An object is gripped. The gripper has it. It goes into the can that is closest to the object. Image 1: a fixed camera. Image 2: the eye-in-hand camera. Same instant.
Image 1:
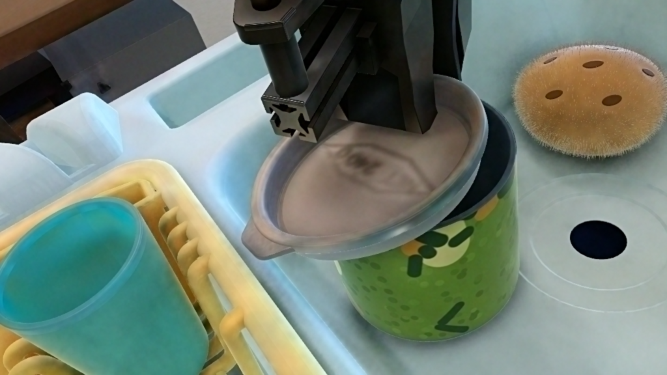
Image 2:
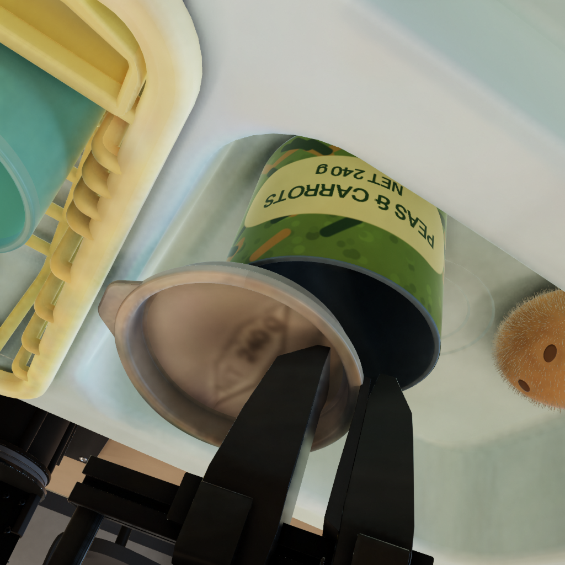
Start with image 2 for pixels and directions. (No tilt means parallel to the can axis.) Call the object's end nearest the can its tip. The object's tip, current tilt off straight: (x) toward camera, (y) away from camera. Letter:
y
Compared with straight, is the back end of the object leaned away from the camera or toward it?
Toward the camera
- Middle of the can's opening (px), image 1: (404, 152)
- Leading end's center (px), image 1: (373, 176)
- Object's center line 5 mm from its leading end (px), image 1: (365, 162)
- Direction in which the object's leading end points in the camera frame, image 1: [0.42, 0.70, 0.58]
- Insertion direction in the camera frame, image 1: [0.24, 0.69, 0.68]
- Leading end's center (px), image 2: (244, 350)
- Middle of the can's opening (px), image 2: (319, 339)
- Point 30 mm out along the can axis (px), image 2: (296, 441)
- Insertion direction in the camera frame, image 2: [0.23, -0.74, 0.64]
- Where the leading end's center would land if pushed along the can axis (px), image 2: (252, 325)
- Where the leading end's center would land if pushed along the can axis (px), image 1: (378, 197)
